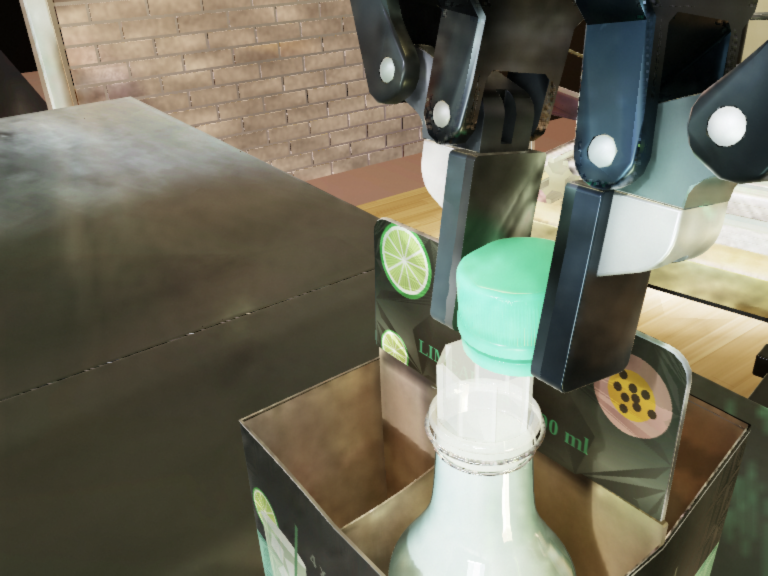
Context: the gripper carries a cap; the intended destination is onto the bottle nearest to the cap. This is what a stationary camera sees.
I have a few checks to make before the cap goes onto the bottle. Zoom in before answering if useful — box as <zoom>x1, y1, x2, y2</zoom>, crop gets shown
<zoom>330, 150, 650, 470</zoom>
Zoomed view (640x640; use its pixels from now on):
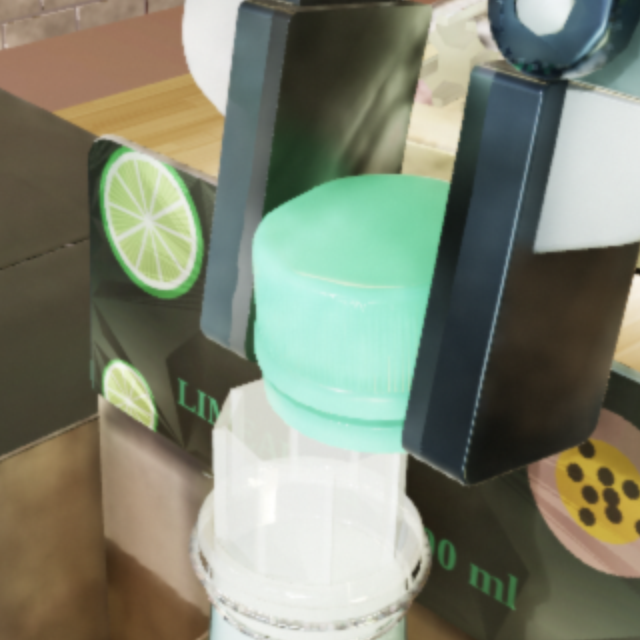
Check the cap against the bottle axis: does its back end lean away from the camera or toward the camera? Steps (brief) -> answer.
If it were straight, the cap would be seen about 58° from end-on
It's seen about 55° from end-on
Its back end leans 58 - 55 = 3° toward the camera, so its bottom points away from the camera
So: toward
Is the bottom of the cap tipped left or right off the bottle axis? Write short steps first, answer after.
Bottom at [384, 379]
10 mm back along its center line: [382, 298]
If it were straight, that would be at [389, 295]
The difference has a component of 6.4 px left
At about 10.15 px/mm, that's 6.4 / 10.15 = 0.6 mm
Its back end leans asin(0.6 / 10) = 3° that way, so its bottom points right
So: right
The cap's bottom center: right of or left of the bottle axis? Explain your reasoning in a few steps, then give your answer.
Bottom at [384, 379], bottle at [310, 421]
Gap along the axis ≈ 5.3 mm
Pushed straight on, it lands at [382, 421]
Its miss has a component of 71.7 px right
Scale that way ≈ 9.57 px/mm
Offset = 71.7 / 9.57 = 7.5 mm
So: right
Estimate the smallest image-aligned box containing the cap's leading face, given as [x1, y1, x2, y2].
[264, 315, 509, 454]
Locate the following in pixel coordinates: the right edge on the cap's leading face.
[509, 379]
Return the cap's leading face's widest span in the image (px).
245
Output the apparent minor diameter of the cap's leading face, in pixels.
139
